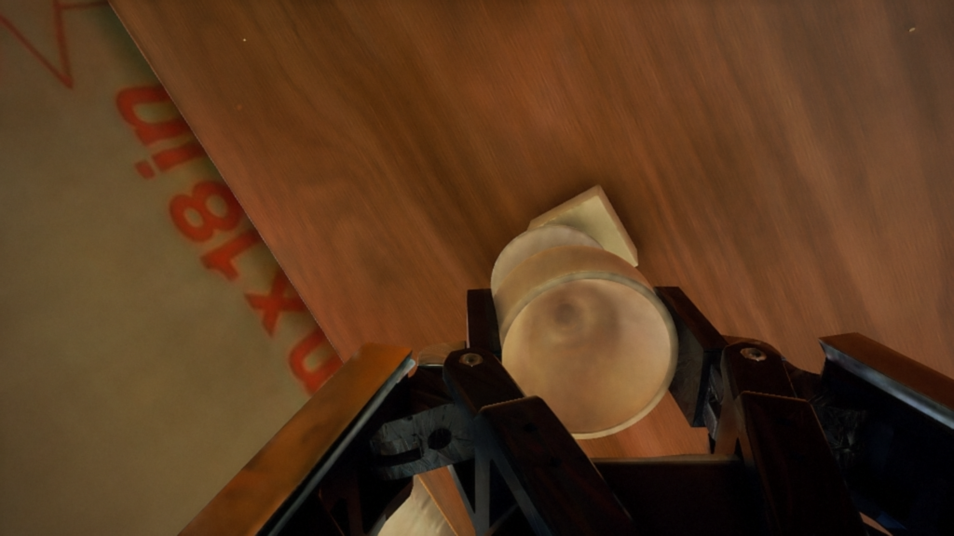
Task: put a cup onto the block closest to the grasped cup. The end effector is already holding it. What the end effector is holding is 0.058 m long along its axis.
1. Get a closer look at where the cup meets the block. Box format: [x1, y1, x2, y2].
[440, 190, 710, 460]
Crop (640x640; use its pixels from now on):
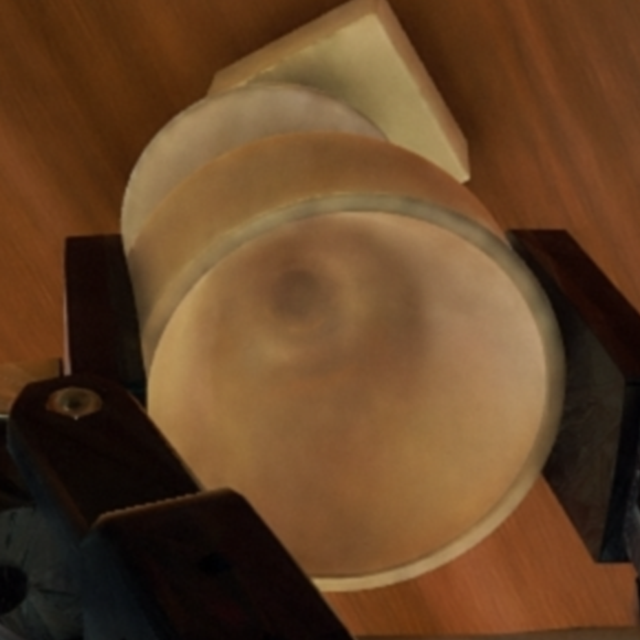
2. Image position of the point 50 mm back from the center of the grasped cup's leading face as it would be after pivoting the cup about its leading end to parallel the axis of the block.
[225, 403]
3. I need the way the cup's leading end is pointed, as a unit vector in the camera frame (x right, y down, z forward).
[-0.03, -0.31, 0.95]
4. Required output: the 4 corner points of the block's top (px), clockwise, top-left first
[197, 104], [375, 9], [473, 180], [296, 263]
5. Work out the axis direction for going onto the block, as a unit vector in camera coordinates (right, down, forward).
[0.20, -0.39, 0.90]
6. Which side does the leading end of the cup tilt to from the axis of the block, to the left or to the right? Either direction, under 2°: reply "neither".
left
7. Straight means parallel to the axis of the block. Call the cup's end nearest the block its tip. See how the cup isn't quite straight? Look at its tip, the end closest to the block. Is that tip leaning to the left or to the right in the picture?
Left
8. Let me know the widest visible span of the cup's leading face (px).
290 px
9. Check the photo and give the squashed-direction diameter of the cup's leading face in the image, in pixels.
268 px
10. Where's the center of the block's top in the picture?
[334, 142]
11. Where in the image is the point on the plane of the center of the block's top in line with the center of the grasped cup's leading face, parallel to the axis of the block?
[270, 192]
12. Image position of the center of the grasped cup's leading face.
[264, 220]
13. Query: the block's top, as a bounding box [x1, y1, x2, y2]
[197, 9, 473, 263]
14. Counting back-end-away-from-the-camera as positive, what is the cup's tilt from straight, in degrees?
-7 degrees
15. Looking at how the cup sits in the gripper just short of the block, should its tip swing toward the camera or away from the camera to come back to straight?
Its tip should swing 7° toward the camera.
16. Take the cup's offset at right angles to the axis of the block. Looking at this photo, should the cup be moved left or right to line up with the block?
It should be moved right.
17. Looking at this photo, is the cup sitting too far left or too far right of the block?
It's sitting too far left.
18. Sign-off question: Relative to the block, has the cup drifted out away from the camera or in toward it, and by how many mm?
Out away from the camera, 9.6 mm
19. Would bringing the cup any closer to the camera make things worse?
No
